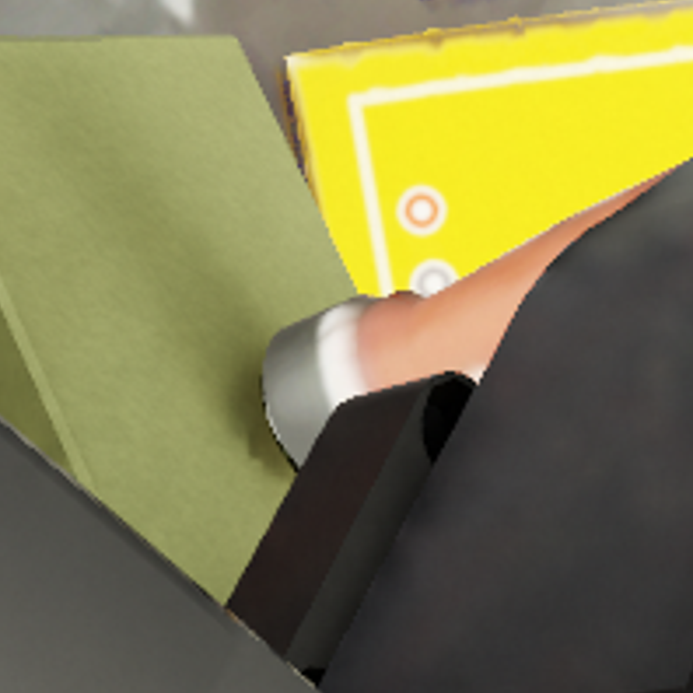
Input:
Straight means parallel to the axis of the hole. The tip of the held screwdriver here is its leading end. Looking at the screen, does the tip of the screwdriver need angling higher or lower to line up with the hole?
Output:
Lower

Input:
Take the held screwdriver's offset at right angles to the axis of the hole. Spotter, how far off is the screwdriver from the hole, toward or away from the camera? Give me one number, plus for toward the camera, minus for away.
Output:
+6.3 mm

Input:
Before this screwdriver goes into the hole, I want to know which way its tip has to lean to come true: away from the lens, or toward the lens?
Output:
Toward the lens
